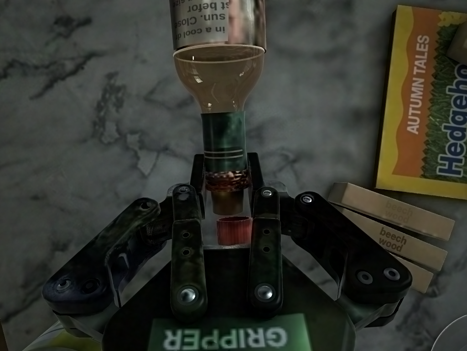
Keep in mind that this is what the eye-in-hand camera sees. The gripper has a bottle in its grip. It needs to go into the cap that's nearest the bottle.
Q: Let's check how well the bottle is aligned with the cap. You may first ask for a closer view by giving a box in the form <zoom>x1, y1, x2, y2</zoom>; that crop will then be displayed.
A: <zoom>150, 90, 320, 260</zoom>
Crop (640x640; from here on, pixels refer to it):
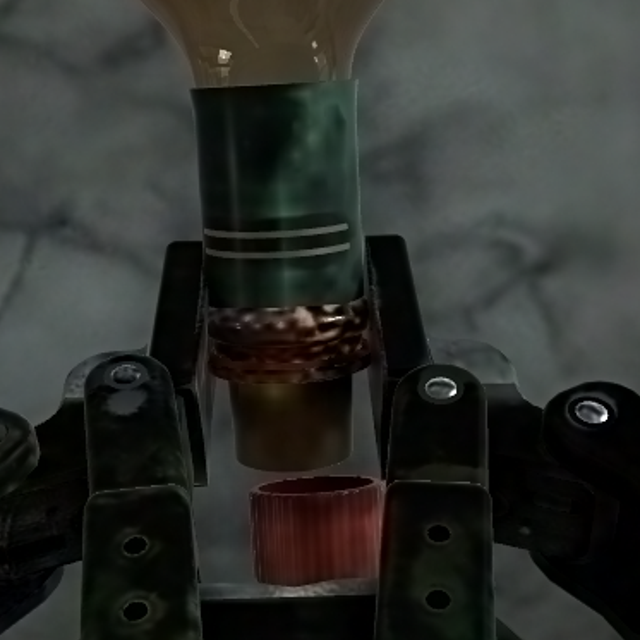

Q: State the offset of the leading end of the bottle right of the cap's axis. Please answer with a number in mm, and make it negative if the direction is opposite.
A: -3

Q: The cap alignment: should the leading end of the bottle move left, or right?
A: right

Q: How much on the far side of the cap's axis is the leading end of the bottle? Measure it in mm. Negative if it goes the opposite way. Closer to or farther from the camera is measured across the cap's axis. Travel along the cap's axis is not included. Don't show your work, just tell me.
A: -12

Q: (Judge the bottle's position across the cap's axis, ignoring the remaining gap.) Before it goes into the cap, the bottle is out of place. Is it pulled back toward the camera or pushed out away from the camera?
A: Pulled back

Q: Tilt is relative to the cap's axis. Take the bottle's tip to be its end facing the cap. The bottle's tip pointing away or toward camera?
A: away

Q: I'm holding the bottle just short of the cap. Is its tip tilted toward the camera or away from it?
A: Away from the camera.

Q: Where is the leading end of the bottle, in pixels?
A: [294, 453]

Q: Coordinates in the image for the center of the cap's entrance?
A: [315, 485]

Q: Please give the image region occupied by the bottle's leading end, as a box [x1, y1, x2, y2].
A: [235, 435, 352, 474]

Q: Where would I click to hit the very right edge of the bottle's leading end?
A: [352, 450]

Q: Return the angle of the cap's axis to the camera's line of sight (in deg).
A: 81.7

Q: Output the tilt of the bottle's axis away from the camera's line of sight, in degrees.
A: 71.2

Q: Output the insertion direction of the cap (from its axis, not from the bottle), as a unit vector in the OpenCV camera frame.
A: [0.06, 1.00, 0.00]

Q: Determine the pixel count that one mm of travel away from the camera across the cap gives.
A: 0.8

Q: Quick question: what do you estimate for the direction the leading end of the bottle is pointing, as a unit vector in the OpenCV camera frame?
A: [0.05, 0.98, 0.21]

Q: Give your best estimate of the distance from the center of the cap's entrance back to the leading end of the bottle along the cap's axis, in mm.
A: 7

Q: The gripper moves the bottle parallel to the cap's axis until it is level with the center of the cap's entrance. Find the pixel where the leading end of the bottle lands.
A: [296, 497]
